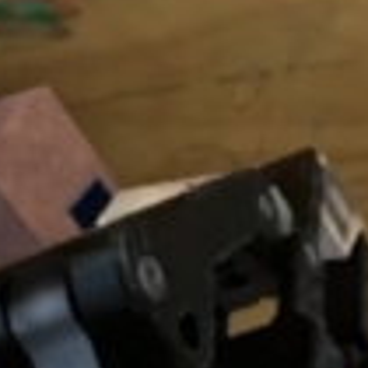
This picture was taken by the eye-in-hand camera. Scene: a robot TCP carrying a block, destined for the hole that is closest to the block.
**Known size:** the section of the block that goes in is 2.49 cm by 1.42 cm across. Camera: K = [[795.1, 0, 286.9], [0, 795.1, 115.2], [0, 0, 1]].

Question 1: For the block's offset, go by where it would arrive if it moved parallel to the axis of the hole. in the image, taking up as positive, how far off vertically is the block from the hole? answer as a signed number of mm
-4 mm
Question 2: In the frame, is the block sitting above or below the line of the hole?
Below
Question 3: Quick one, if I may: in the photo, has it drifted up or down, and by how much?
Down, 4 mm
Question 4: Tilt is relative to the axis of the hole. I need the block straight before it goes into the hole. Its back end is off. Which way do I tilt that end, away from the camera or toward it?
Toward the camera.
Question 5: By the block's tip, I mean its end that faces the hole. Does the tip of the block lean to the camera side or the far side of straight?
It leans to the camera side, by 2°.
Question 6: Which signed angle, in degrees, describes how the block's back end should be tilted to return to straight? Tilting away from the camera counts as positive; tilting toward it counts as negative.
-2°
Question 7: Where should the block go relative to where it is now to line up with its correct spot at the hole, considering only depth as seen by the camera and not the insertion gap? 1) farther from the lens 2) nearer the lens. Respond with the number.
1
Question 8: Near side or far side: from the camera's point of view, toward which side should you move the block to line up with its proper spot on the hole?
Far side
